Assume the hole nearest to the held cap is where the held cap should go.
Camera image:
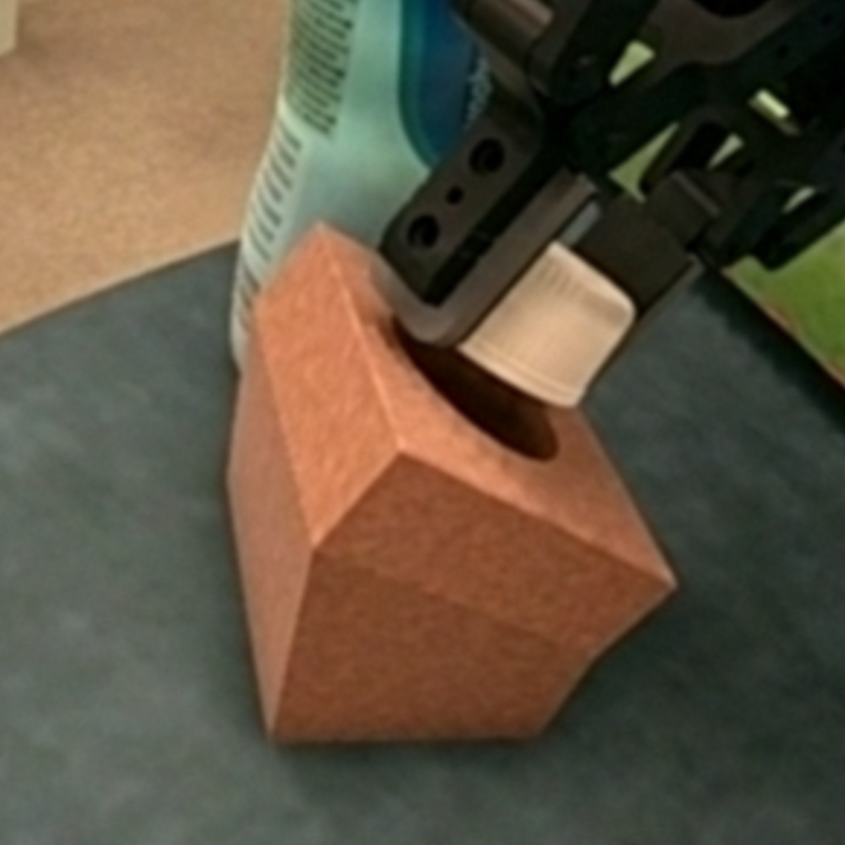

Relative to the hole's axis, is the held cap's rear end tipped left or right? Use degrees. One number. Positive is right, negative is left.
-8
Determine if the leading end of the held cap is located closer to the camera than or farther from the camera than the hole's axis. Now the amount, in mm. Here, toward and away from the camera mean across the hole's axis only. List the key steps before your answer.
Leading end at [487, 343], hole at [477, 381]
Gap along the axis ≈ 6.1 mm
Pushed straight in, it lands at [465, 365]
Its miss has a component of 3.9 px farther from the camera
Scale that way ≈ 1.59 px/mm
Offset = 3.9 / 1.59 = 2.5 mm
Answer: Farther, 2.5 mm
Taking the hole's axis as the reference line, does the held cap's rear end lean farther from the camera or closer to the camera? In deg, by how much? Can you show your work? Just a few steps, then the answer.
If it were straight, the held cap would be seen about 74° from end-on
It's seen about 80° from end-on
Its rear end leans 80 - 74 = 6° farther from the camera, so its leading end points closer to the camera
Answer: Farther, 6 degrees
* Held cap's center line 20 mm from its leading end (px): [548, 256]
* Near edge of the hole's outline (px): [453, 409]
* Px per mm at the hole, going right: 5.3
